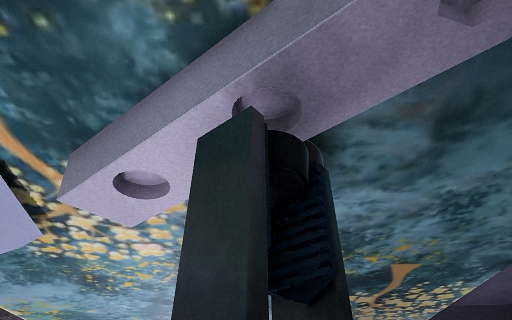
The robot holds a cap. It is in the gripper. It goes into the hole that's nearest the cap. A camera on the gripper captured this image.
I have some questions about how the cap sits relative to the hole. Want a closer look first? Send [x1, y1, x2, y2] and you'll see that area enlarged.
[190, 40, 340, 190]
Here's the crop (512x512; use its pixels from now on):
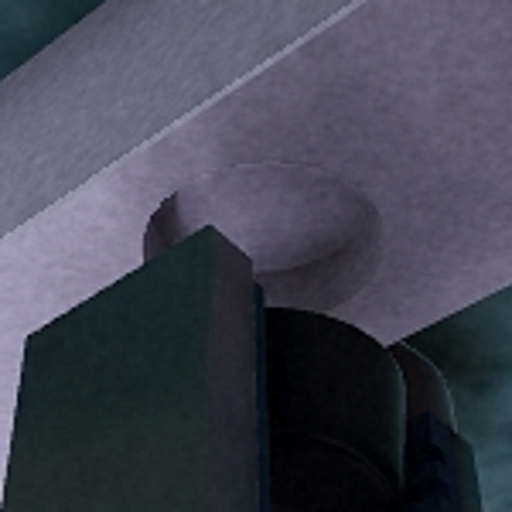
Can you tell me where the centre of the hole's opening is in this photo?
(264, 250)
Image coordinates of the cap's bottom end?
(272, 388)
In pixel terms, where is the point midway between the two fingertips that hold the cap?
(260, 402)
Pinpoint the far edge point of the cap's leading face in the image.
(276, 459)
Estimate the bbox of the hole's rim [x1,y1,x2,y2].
[142, 161, 385, 326]
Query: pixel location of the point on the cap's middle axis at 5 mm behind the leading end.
(270, 429)
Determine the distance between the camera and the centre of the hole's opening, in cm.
14.7 cm
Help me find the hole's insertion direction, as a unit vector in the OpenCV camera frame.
[-0.03, -0.82, 0.57]
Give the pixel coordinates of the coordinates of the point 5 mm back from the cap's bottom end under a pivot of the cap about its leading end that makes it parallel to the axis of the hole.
(275, 429)
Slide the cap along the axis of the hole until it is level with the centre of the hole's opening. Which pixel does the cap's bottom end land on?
(263, 237)
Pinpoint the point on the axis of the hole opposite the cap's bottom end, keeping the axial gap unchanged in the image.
(273, 400)
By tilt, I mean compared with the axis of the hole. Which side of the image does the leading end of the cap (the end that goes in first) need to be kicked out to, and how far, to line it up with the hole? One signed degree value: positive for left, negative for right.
4.9°
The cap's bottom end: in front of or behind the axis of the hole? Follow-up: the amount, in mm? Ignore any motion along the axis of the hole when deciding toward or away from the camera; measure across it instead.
2 mm in front
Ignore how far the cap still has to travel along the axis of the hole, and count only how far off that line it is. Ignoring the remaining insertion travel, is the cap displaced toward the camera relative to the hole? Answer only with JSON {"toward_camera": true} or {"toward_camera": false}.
{"toward_camera": true}
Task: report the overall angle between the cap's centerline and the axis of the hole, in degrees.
5.0
